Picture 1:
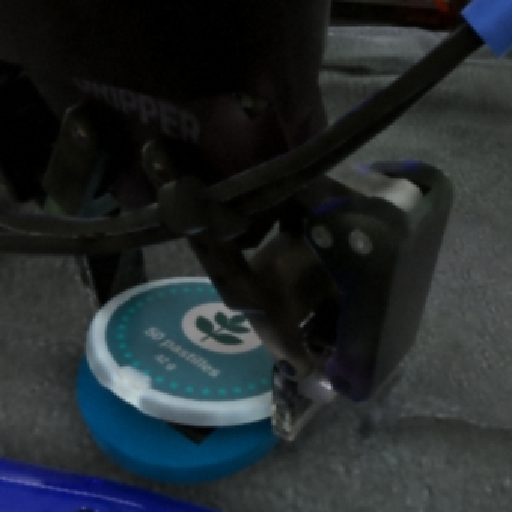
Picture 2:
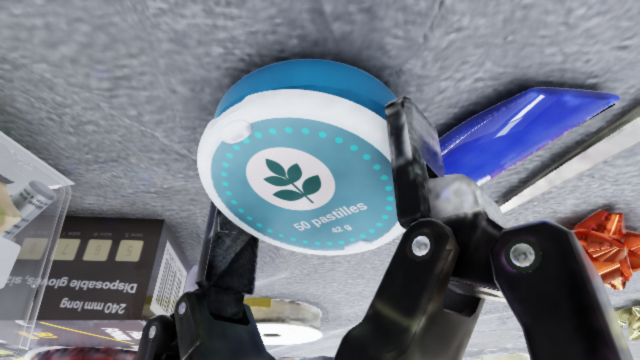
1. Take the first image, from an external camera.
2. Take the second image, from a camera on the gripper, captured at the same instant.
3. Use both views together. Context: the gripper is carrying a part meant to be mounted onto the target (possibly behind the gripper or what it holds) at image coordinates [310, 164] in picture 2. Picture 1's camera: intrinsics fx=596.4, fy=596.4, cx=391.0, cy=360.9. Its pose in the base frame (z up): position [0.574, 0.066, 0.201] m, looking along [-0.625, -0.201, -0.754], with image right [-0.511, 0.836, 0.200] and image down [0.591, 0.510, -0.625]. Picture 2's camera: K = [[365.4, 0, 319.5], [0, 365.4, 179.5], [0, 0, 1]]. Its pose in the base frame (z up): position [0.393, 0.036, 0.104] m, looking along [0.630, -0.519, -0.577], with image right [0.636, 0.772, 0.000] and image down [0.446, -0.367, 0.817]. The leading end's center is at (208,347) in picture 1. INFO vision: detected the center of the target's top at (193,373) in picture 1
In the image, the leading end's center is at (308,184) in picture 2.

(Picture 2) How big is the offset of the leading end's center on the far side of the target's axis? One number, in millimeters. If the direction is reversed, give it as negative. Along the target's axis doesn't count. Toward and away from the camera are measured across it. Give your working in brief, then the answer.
Picture 2: leading end at (308,184), target at (310,164)
Picture 1: leading end at (208,347), target at (193,373)
Let g be the gap along the axis, d the offset away from picture 2's camera, and s the offset to the right in picture 2
s ≈ -0.6 mm
In picture 2 it looks 7.1 mm out along the axis: 0.79 g + 0.61 d = 7.1
In picture 1 it looks 6.0 mm across the axis (right is positive): -1.0 d + 0.03 s = 6.0
Solving: g = 13.6 mm, d = -6.0 mm
So: -6.0

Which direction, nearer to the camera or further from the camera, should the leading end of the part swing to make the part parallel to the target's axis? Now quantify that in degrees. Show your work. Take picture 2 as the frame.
Leading end at (308,184)
10 mm back along its center line: (302,206)
If it were straight, that would be at (307,209)
The difference has a component of 2.0 px nearer to the camera
At about 1.54 px/mm, that's 2.0 / 1.54 = 1.3 mm
Its rear end leans asin(1.3 / 10) = 7° that way, so its leading end points further from the camera
So: nearer, 7°

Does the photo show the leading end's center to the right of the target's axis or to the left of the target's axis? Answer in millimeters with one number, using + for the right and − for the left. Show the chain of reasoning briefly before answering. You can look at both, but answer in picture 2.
Leading end at (308,184), target at (310,164)
Gap along the axis ≈ 13.6 mm
Pushed straight on, it lands at (308,154)
Its miss has a component of 1.5 px to the left
Scale that way ≈ 2.63 px/mm
Offset = 1.5 / 2.63 = 0.6 mm
So: -0.6

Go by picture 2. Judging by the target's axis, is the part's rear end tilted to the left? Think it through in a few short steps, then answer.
Leading end at (308,184)
10 mm back along its center line: (302,206)
If it were straight, that would be at (307,209)
The difference has a component of 5.1 px to the left
At about 2.99 px/mm, that's 5.1 / 2.99 = 1.7 mm
Its rear end leans asin(1.7 / 10) = 10° that way, so its leading end points to the right
So: yes

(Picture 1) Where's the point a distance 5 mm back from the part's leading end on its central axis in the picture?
(209,336)

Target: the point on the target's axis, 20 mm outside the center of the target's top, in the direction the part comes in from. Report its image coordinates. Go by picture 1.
(190,338)

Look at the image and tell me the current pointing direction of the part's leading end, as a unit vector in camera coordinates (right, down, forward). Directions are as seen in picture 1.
[-0.26, 0.76, 0.60]

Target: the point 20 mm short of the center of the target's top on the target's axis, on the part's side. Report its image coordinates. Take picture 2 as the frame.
(309,209)

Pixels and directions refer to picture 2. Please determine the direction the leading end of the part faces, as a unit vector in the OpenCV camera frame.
[0.17, -0.72, 0.67]

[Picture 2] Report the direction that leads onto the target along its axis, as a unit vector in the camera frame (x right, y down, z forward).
[0.00, -0.82, 0.58]

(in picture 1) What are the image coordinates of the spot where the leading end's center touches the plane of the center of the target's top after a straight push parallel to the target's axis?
(209,370)

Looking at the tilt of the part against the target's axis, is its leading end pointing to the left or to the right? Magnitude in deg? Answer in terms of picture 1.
left, 7°
